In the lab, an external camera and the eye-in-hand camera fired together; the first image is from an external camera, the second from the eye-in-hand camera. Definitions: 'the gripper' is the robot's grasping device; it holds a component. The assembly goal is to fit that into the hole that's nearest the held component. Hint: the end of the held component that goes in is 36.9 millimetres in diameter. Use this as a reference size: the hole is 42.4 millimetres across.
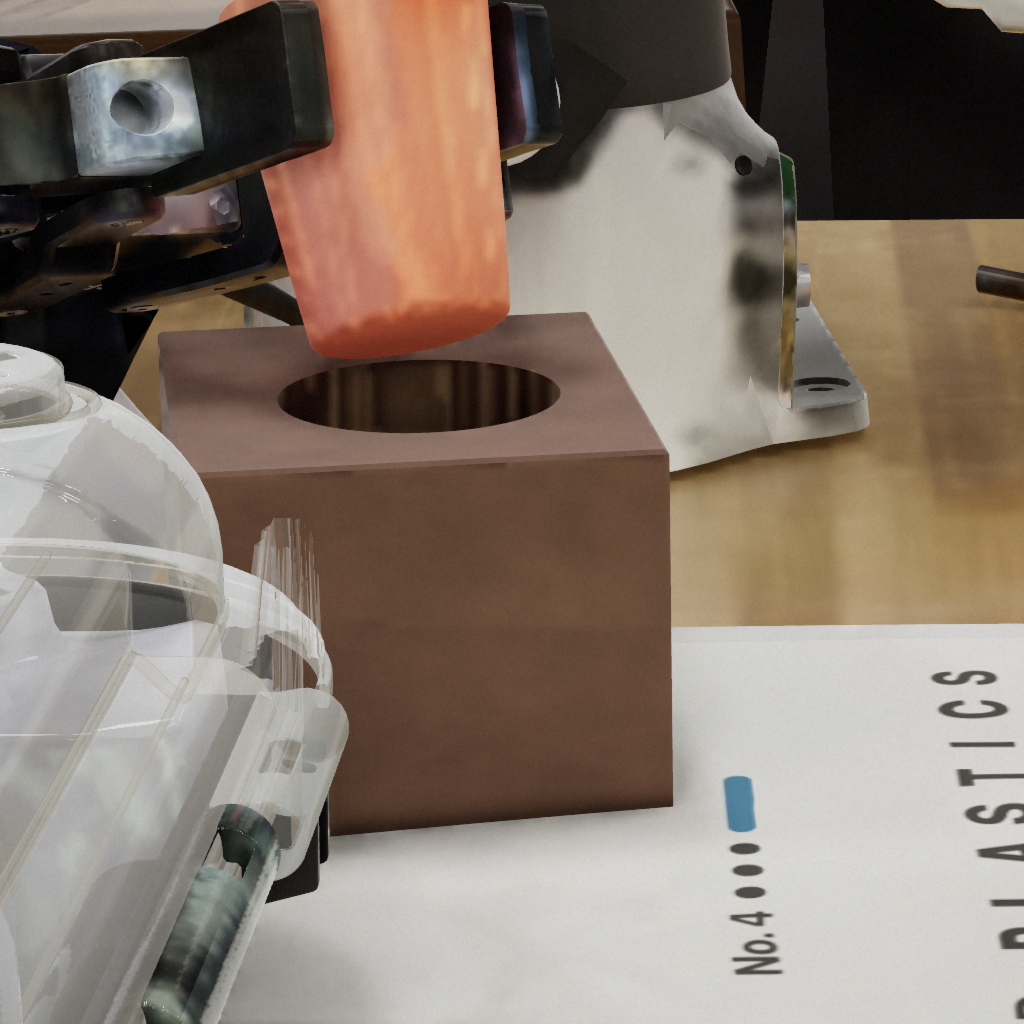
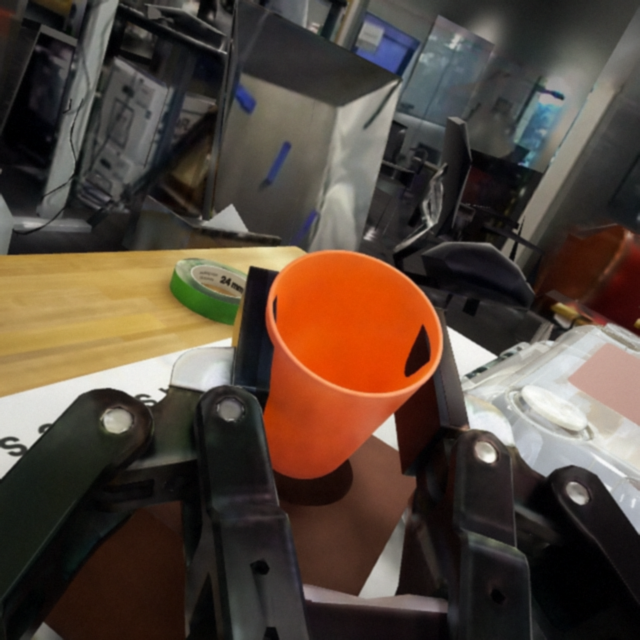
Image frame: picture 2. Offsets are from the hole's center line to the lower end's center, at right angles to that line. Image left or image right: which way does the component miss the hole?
Image right
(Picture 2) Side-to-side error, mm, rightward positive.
1 mm
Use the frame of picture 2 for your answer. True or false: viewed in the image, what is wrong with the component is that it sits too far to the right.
True
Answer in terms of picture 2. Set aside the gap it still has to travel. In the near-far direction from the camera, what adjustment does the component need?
Move it farther from the camera.
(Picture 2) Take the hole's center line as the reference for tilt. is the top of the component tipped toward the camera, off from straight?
yes
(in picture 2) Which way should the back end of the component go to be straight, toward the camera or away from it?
Away from the camera, by 26.4°.
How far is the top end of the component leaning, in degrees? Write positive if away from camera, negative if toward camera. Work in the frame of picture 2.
-26.4°
